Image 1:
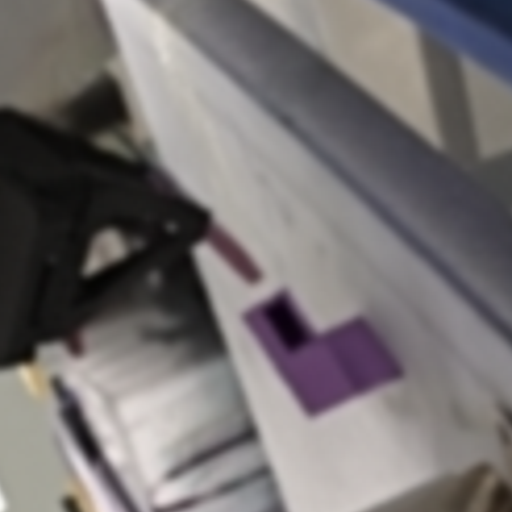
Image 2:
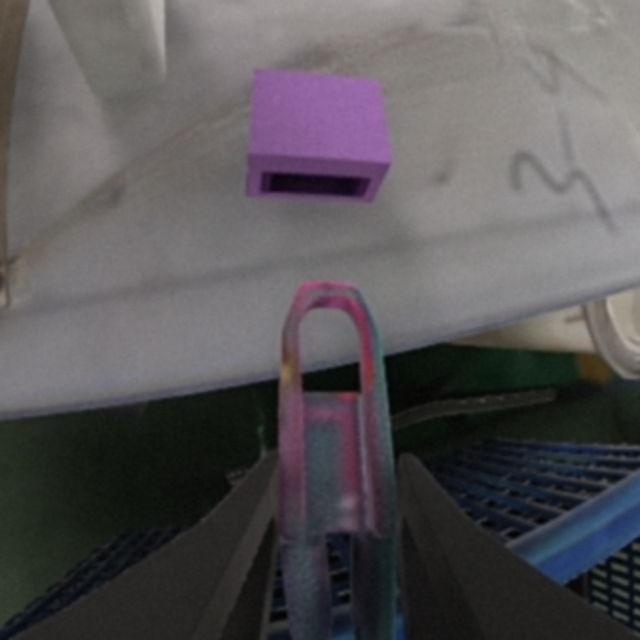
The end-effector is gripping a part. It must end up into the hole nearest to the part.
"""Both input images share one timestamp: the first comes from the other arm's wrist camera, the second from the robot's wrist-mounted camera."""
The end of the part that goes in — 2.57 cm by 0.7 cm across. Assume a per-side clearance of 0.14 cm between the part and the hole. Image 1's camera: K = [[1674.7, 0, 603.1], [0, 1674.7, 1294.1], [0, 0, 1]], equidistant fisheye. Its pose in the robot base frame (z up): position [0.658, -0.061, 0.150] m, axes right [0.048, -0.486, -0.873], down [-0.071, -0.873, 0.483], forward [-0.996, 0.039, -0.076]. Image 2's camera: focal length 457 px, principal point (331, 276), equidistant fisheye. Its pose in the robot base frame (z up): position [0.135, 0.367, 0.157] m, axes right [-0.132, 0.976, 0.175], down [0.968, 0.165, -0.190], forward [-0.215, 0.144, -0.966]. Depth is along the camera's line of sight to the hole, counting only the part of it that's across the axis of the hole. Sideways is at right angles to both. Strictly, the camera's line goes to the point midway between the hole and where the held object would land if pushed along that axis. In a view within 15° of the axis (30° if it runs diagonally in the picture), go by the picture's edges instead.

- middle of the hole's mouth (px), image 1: (286, 324)
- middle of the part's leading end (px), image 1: (252, 272)
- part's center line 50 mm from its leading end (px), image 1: (190, 209)
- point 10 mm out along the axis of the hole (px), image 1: (277, 310)
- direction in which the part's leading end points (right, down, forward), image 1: [0.30, 0.00, 0.95]
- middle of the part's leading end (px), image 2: (328, 287)
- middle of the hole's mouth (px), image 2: (315, 184)
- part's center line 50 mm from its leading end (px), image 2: (335, 467)
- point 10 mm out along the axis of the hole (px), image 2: (316, 211)
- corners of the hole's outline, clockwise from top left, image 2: (271, 173), (362, 178), (355, 195), (269, 191)
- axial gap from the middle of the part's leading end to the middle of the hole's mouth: 35.0 mm
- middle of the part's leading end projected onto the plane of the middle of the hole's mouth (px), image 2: (322, 184)
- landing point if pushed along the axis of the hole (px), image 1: (284, 321)

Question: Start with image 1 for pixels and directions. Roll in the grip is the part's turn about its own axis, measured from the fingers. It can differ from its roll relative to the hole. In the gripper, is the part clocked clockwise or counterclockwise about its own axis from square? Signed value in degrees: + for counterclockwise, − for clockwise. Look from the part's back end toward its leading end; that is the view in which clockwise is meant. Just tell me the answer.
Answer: -9

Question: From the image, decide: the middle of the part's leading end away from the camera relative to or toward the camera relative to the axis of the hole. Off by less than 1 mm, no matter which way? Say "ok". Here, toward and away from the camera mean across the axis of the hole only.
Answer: away

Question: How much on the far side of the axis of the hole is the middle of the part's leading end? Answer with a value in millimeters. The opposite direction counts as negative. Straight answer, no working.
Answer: 2.3

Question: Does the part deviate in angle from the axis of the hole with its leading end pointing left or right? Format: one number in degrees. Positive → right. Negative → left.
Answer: 7

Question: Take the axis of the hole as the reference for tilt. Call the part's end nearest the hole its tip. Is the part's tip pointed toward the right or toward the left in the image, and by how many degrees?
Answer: Toward the right, 7°

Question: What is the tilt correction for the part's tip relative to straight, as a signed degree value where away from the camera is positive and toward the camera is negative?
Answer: -2°

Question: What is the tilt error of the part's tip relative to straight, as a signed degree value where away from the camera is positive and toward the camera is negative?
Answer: +2°
